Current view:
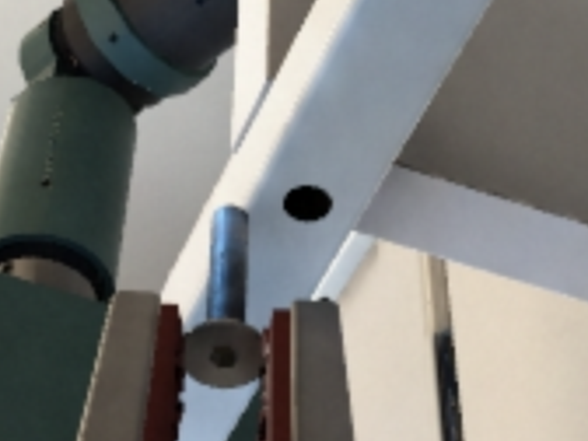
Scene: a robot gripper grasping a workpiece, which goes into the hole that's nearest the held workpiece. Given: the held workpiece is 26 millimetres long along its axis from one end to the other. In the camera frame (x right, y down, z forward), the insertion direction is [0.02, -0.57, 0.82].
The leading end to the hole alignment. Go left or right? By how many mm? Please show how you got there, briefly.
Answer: Leading end at [230, 216], hole at [307, 203]
Gap along the axis ≈ 1.1 mm
Pushed straight in, it lands at [230, 210]
Its miss has a component of 77.0 px left
Scale that way ≈ 7.73 px/mm
Offset = 77.0 / 7.73 = 10.0 mm
So: 10.0 mm right
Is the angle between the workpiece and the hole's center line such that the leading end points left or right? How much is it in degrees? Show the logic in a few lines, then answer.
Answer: Leading end at [230, 216]
20 mm back along its center line: [225, 322]
If it were straight, that would be at [224, 331]
The difference has a component of 1.3 px right
At about 8.54 px/mm, that's 1.3 / 8.54 = 0.2 mm
Its back end leans asin(0.2 / 20) = 1° that way, so its leading end points left
So: 1° left
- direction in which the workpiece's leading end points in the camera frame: [0.02, -0.51, 0.86]
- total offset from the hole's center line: 10.1 mm
